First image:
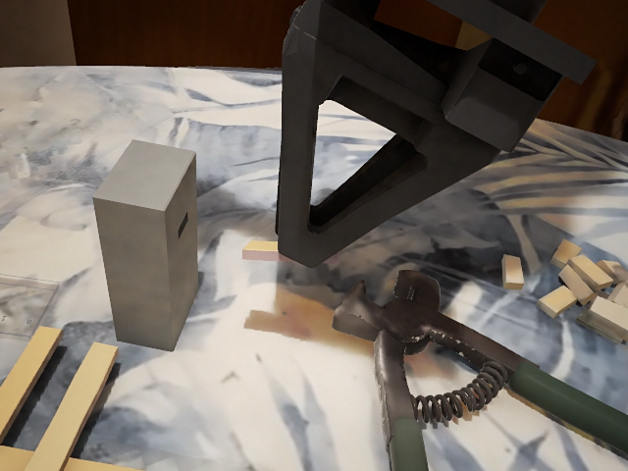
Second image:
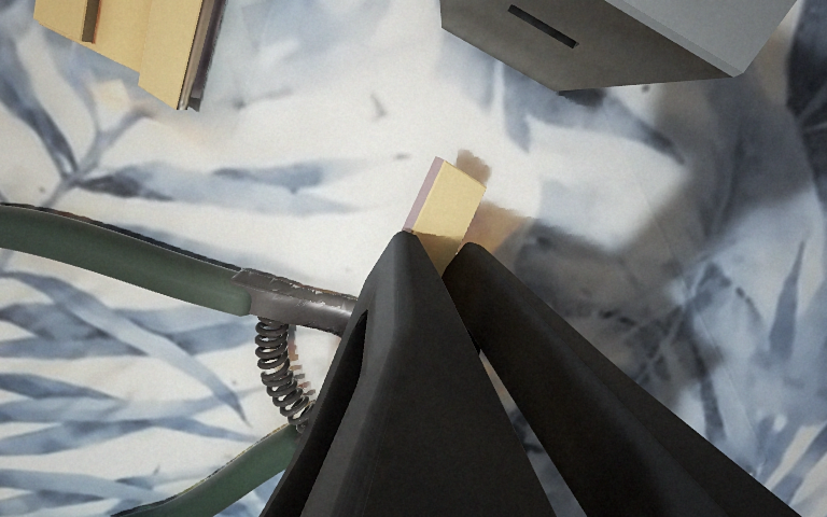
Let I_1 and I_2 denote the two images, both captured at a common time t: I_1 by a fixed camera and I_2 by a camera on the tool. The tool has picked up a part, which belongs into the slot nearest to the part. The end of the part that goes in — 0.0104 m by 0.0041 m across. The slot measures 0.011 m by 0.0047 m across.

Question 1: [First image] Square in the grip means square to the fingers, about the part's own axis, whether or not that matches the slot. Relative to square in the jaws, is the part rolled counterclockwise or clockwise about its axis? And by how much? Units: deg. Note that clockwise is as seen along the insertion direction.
9° clockwise
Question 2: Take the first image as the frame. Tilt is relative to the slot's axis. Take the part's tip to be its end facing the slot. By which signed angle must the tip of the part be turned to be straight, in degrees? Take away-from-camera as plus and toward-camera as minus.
-4°
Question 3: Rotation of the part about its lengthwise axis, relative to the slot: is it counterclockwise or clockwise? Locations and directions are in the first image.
Clockwise
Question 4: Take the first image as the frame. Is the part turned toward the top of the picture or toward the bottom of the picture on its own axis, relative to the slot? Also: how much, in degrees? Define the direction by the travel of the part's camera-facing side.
24° up
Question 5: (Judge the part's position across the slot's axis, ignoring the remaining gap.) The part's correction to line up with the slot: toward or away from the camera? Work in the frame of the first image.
Toward
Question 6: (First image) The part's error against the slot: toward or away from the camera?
Away
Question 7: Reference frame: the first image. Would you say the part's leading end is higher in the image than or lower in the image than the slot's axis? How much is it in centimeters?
0.4 cm lower
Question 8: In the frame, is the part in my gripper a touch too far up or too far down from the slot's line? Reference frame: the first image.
down
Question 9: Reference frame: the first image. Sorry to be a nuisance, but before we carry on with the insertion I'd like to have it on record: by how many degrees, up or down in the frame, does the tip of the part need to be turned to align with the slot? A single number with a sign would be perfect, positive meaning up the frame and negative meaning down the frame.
+8°
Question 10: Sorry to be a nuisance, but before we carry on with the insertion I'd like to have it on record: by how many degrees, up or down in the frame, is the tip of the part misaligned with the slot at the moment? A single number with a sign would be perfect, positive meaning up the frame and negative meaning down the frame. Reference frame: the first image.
-8°
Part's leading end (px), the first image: [245, 249]
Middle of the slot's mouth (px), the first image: [183, 225]
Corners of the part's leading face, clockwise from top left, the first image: [248, 239], [248, 250], [242, 259], [241, 248]
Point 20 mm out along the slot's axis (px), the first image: [237, 235]
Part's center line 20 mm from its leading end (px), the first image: [299, 252]
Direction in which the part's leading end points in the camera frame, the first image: [-0.99, -0.04, 0.10]
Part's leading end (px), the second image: [463, 169]
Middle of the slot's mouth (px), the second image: [543, 27]
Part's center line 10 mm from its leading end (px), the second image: [439, 221]
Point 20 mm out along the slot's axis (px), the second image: [472, 157]
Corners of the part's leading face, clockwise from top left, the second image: [435, 155], [445, 159], [492, 182], [480, 177]
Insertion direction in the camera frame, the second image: [0.45, -0.82, -0.35]
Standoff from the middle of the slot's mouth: 2.3 cm
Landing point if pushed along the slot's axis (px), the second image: [537, 35]
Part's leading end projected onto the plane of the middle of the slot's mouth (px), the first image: [184, 237]
